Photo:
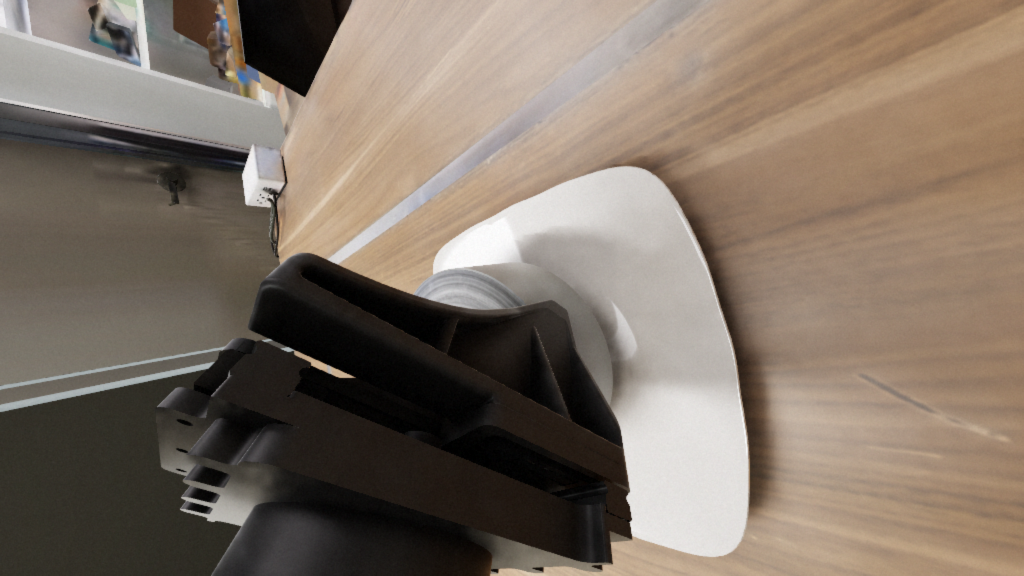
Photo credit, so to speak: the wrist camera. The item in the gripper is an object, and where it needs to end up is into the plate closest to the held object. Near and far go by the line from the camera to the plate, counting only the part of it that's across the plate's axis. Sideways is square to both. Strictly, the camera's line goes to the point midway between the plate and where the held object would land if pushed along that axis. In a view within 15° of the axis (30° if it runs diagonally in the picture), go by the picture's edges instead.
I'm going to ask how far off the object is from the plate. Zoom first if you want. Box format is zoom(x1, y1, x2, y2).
zoom(310, 6, 880, 576)
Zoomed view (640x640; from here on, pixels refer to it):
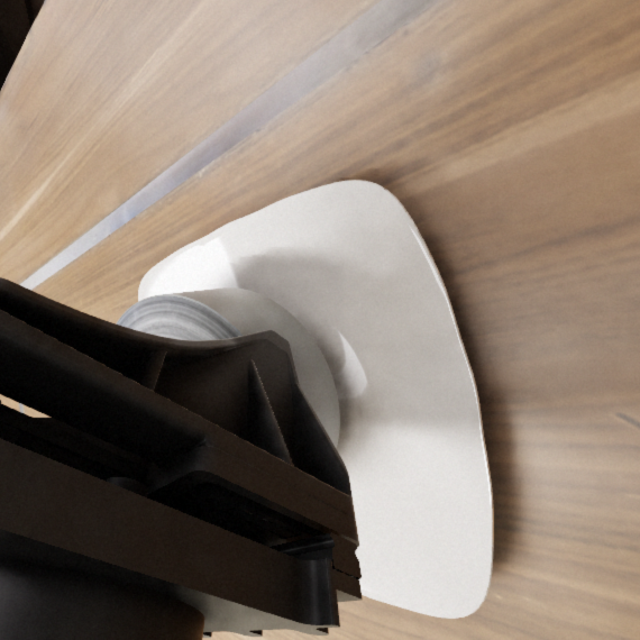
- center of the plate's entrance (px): (261, 393)
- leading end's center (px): (234, 395)
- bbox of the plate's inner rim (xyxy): [156, 219, 469, 573]
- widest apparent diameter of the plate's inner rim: 371 px
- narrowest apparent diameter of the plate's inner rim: 288 px
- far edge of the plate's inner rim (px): (168, 432)
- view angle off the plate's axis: 40°
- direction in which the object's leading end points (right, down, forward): [0.61, -0.13, 0.78]
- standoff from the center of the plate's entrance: 4.8 mm
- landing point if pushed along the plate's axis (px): (238, 393)
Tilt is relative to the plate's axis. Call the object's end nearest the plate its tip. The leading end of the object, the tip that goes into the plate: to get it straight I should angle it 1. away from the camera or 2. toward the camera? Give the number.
2
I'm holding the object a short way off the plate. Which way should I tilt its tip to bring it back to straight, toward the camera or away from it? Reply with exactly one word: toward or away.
toward
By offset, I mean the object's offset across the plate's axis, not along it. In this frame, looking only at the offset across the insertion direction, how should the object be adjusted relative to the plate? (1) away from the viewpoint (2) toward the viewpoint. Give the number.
2
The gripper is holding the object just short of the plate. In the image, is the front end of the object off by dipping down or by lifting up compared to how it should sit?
up
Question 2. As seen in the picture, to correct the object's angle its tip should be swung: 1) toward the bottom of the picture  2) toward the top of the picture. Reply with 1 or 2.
1
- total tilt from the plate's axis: 4°
